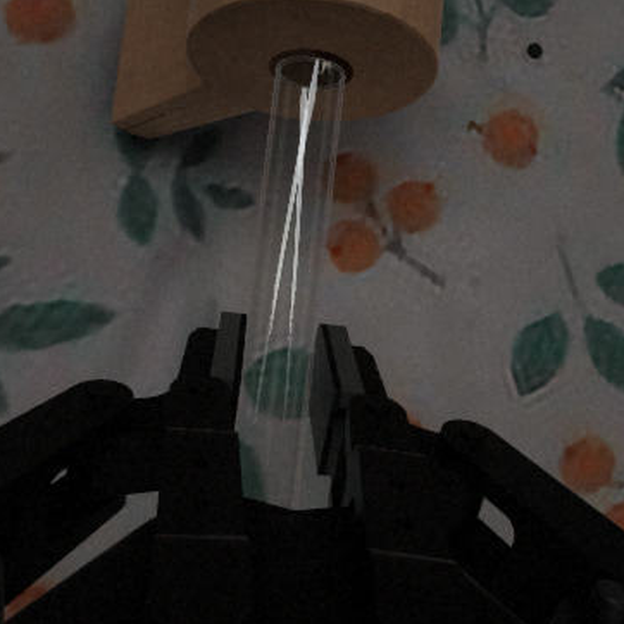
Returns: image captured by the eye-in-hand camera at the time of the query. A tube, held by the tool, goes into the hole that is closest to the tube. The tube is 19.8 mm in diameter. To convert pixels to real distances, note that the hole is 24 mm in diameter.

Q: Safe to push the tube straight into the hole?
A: No. Shift the tube 0.0017 m to the far side. Then guide it straight in.
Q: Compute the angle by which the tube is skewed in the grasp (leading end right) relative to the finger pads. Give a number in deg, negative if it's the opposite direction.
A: -0.1
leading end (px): x=310, y=72
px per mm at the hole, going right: 3.5
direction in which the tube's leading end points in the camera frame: [0.11, -0.99, 0.11]
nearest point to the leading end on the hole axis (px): x=310, y=75
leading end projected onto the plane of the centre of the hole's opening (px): x=311, y=68
